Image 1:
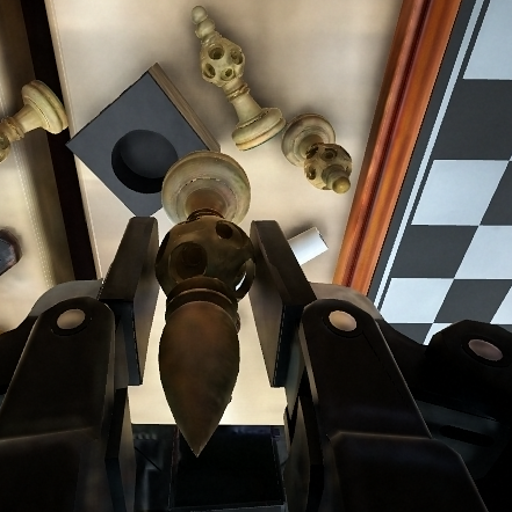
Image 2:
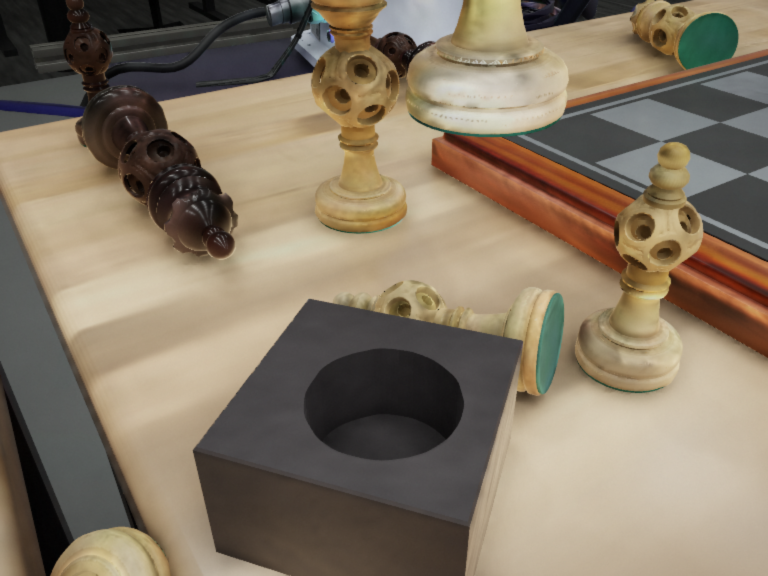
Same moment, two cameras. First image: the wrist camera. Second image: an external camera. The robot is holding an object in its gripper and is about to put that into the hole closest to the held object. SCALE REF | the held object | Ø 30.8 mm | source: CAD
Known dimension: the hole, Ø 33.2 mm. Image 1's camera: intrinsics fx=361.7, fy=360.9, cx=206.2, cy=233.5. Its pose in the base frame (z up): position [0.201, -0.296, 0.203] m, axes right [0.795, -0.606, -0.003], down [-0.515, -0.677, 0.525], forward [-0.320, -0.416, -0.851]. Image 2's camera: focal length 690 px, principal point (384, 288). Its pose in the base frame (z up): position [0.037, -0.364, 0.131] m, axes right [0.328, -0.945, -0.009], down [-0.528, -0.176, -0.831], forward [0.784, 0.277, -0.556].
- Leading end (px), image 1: (205, 190)
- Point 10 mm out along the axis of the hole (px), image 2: (383, 361)
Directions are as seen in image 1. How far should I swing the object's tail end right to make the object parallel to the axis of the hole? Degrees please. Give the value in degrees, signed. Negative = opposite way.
0
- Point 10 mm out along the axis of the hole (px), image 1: (142, 170)
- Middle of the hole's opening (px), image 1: (145, 163)
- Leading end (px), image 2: (483, 108)
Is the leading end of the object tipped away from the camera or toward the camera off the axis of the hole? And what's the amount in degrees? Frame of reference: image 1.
0 degrees
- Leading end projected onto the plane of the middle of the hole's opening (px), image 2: (467, 326)
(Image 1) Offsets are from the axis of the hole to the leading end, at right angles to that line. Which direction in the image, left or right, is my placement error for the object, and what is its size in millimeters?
Right, 26.7 mm
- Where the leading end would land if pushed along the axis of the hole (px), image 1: (206, 144)
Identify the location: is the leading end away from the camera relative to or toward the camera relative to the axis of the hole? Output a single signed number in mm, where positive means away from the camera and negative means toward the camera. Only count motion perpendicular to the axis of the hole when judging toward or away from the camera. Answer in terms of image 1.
-17.0
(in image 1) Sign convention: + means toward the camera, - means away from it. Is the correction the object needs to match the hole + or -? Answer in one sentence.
The correction is -.
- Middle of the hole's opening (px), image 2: (383, 399)
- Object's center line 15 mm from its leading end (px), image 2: (489, 28)
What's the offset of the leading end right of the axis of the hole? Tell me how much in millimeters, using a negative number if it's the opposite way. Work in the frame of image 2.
18.0
